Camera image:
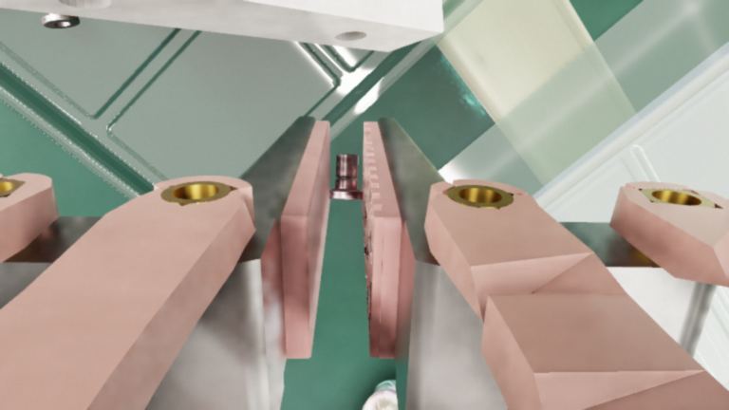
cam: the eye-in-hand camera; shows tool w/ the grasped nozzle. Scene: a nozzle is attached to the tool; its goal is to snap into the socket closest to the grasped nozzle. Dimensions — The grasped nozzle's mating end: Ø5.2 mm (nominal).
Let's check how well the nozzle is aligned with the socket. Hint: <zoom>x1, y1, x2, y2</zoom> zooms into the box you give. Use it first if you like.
<zoom>180, 0, 480, 300</zoom>
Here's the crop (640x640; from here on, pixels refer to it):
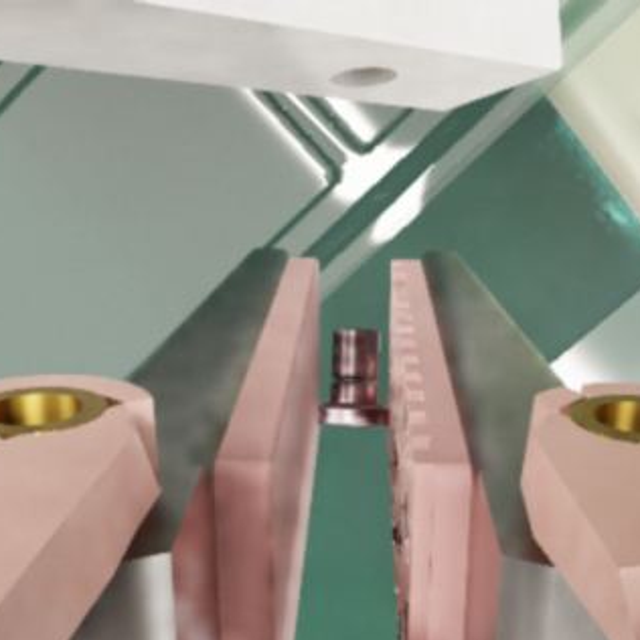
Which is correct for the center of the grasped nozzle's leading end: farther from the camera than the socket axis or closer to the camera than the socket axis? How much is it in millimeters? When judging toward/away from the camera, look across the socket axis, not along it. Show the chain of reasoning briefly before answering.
Leading end at (356, 331), socket at (364, 77)
Gap along the axis ≈ 25.8 mm
Pushed straight in, it lands at (335, 88)
Its miss has a component of 8.5 px farther from the camera
Scale that way ≈ 2.56 px/mm
Offset = 8.5 / 2.56 = 3.3 mm
Answer: Farther, 3.3 mm
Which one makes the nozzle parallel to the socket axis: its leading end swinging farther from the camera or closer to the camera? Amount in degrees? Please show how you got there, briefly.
If it were straight, the nozzle would be seen about 89° from end-on
It's seen about 84° from end-on
Its rear end leans 89 - 84 = 5° closer to the camera, so its leading end points farther from the camera
Answer: Closer, 5°
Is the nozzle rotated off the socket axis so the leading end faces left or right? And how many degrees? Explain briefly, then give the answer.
Leading end at (356, 331)
10 mm back along its center line: (353, 423)
If it were straight, that would be at (364, 422)
The difference has a component of 10.5 px left
At about 9.19 px/mm, that's 10.5 / 9.19 = 1.1 mm
Its rear end leans asin(1.1 / 10) = 6° that way, so its leading end points right
Answer: Right, 6°
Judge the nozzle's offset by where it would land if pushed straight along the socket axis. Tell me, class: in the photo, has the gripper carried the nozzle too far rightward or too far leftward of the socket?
It has carried it too far leftward.
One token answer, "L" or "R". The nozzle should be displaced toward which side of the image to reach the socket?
R
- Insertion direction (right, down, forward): [-0.08, -0.99, -0.08]
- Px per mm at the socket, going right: 9.7
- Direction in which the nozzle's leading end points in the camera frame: [0.03, -1.00, 0.00]
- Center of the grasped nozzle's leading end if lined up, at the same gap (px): (385, 328)
